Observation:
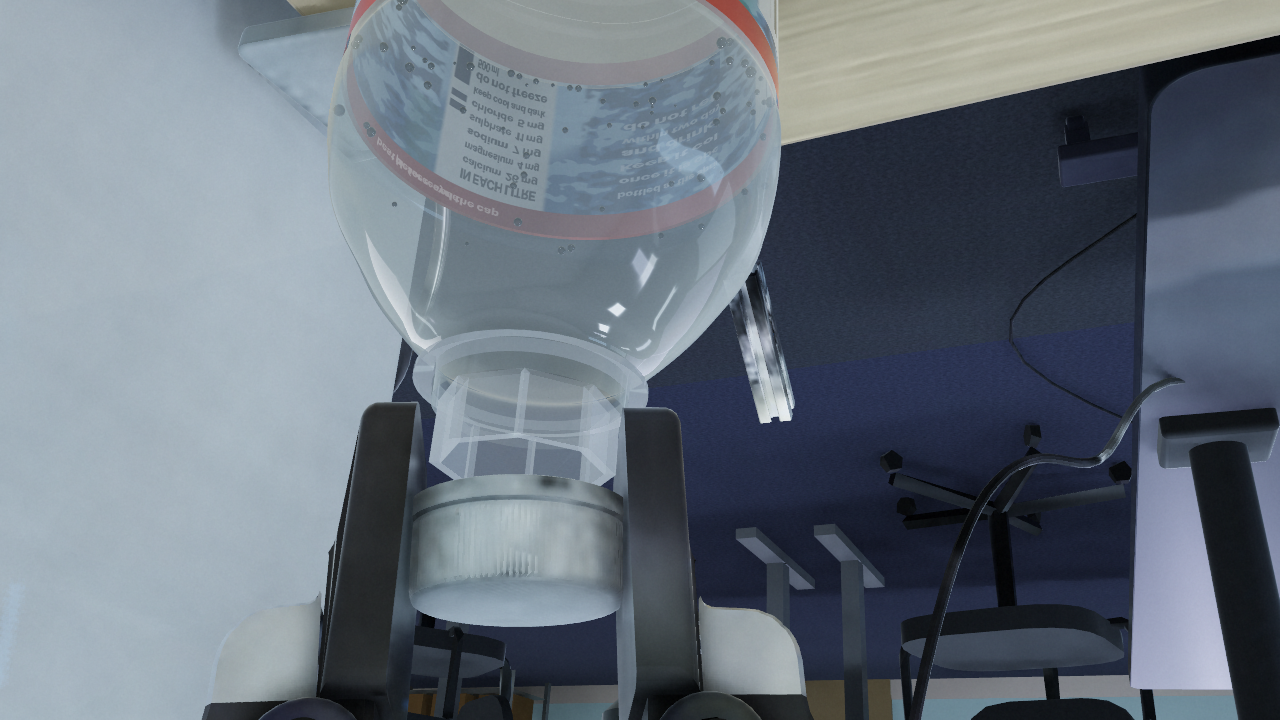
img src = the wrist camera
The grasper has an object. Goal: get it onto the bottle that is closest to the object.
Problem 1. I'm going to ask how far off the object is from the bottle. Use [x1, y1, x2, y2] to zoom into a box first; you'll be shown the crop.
[340, 360, 680, 700]
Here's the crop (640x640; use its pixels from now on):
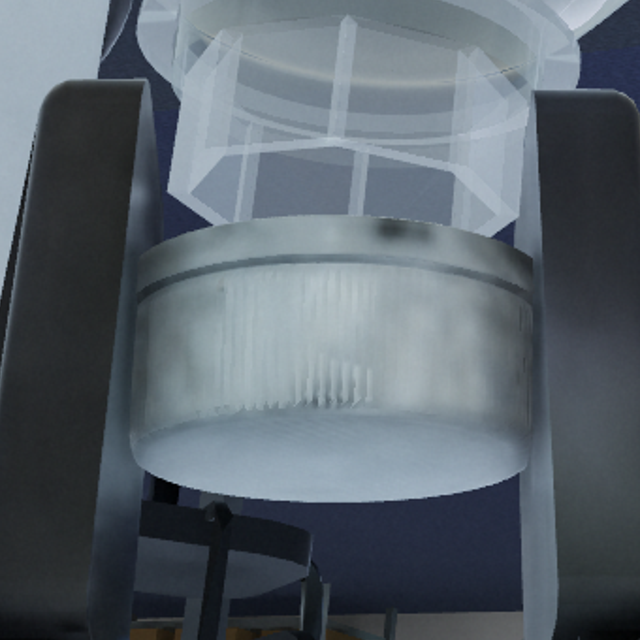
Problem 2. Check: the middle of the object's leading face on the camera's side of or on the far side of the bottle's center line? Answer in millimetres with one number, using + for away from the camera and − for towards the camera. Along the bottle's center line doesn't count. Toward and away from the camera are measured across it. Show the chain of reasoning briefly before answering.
Leading end at [340, 284], bottle at [343, 204]
Gap along the axis ≈ 3.8 mm
Pushed straight on, it lands at [346, 231]
Its miss has a component of 27.3 px away from the camera
Scale that way ≈ 5.01 px/mm
Offset = 27.3 / 5.01 = 5.4 mm
Answer: +5.4
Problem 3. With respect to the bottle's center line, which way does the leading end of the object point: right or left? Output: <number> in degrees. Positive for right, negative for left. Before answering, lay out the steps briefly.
Leading end at [340, 284]
10 mm back along its center line: [335, 429]
If it were straight, that would be at [324, 428]
The difference has a component of 11.5 px right
At about 15.15 px/mm, that's 11.5 / 15.15 = 0.8 mm
Its tail end leans asin(0.8 / 10) = 5° that way, so its leading end points left
Answer: -5
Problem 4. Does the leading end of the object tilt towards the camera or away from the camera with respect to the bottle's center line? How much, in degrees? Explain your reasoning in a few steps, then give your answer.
If it were straight, the object would be seen about 72° from end-on
It's seen about 72° from end-on
Its tail end leans 72 - 72 = 0°
Answer: 0°
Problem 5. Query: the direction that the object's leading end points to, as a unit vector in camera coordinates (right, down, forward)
[-0.02, -0.90, 0.44]
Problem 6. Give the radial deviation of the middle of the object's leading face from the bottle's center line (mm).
5.5
